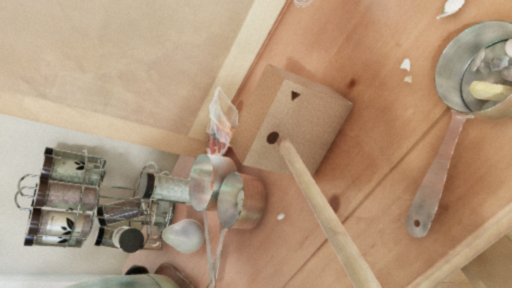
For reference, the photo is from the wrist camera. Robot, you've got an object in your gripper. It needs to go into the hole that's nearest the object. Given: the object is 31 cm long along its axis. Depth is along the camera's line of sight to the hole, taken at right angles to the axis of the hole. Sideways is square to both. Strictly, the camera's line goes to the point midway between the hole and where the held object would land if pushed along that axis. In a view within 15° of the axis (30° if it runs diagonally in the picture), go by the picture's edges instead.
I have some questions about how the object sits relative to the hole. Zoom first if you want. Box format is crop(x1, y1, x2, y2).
crop(210, 80, 310, 180)
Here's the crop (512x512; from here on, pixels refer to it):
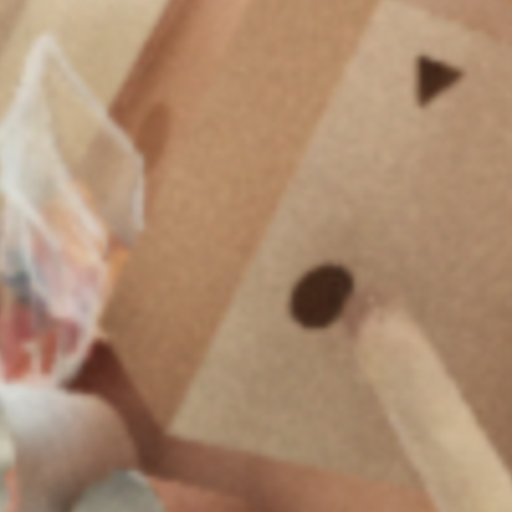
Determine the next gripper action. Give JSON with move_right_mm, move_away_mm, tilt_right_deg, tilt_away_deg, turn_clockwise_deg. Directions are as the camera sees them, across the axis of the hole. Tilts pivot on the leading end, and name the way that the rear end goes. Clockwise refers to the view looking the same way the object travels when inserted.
{"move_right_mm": -4.9, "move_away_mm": 6.9, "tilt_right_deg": 5, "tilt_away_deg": 9, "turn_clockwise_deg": 0}
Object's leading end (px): [367, 308]
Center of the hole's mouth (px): [322, 296]
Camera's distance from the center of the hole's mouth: 36.5 cm
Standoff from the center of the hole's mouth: 19.7 mm
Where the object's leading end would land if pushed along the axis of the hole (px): [324, 256]
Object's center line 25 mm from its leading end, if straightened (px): [429, 382]
